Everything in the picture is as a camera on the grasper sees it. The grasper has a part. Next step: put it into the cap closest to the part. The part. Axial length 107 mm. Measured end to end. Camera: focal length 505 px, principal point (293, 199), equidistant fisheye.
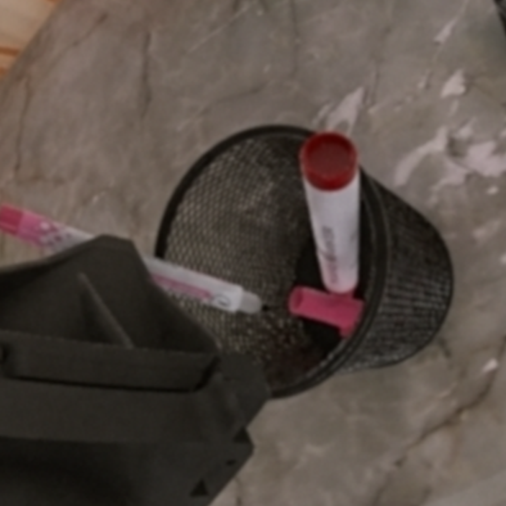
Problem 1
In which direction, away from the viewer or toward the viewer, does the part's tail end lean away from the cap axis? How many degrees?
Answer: 2° away
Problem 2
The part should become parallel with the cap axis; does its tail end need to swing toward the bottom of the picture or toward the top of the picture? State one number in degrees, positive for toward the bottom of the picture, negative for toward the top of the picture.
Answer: 1
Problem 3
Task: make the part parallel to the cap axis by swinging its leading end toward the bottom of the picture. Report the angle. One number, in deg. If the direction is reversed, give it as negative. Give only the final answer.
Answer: -1
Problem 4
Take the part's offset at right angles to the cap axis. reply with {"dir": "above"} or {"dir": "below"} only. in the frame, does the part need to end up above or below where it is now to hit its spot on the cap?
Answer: {"dir": "above"}
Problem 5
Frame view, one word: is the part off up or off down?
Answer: down
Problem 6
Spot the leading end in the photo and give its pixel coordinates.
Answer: (271, 309)
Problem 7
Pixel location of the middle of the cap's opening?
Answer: (296, 299)
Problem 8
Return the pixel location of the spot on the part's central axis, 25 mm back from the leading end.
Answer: (213, 291)
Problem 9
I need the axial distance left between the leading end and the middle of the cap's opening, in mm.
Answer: 9
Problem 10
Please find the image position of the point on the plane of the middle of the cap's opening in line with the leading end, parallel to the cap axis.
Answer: (291, 315)
